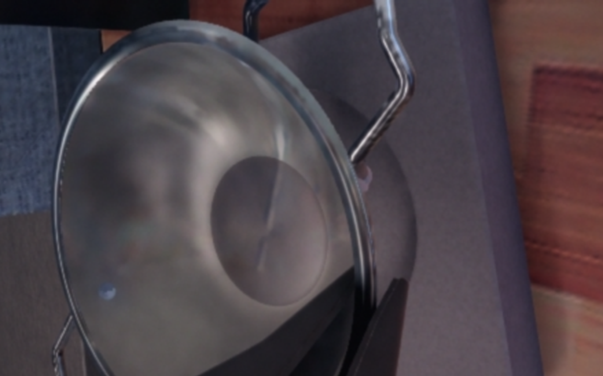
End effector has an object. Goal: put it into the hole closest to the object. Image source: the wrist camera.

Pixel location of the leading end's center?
(266,230)
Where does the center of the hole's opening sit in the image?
(306,216)
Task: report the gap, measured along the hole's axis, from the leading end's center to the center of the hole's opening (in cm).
3.65
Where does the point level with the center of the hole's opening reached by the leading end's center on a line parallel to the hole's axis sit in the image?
(353,198)
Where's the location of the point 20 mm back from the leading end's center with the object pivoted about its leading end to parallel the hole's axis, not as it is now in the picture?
(206,252)
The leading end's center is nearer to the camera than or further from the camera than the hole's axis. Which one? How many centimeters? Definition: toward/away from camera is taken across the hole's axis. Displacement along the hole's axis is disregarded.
2.00 cm nearer
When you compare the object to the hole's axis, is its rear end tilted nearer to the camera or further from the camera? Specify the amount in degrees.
5° nearer
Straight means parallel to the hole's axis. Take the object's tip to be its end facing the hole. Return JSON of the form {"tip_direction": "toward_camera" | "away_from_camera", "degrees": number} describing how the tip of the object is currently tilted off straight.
{"tip_direction": "away_from_camera", "degrees": 5}
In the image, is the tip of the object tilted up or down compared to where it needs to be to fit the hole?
down
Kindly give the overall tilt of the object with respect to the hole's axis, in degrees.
6
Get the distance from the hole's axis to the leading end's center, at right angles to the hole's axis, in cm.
2.00
